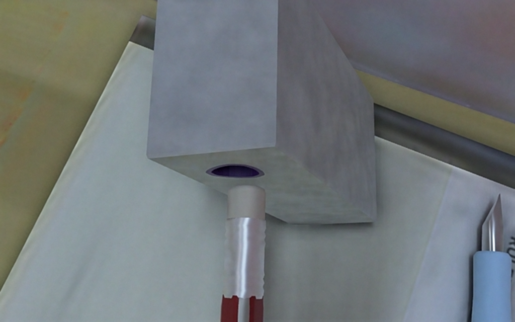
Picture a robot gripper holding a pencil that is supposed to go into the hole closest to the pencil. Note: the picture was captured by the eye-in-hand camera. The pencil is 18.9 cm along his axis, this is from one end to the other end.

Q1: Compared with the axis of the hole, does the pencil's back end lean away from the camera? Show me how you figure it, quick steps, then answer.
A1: If it were straight, the pencil would be seen about 77° from end-on
It's seen about 82° from end-on
Its back end leans 82 - 77 = 5° away from the camera, so its leading end points towards the camera
Answer: Yes
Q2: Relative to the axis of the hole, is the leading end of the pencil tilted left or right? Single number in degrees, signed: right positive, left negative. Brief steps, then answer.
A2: Leading end at x=247, y=186
10 mm back along its center line: x=245, y=243
If it were straight, that would be at x=245, y=243
The difference has a component of 0.6 px left
At about 5.77 px/mm, that's 0.6 / 5.77 = 0.1 mm
Its back end leans asin(0.1 / 10) = 1° that way, so its leading end points right
Answer: 1
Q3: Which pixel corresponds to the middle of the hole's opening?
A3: x=235, y=171
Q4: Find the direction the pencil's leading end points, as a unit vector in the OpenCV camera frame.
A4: [0.03, -0.98, 0.19]
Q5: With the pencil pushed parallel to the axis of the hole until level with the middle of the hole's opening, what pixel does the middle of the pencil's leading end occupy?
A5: x=247, y=172
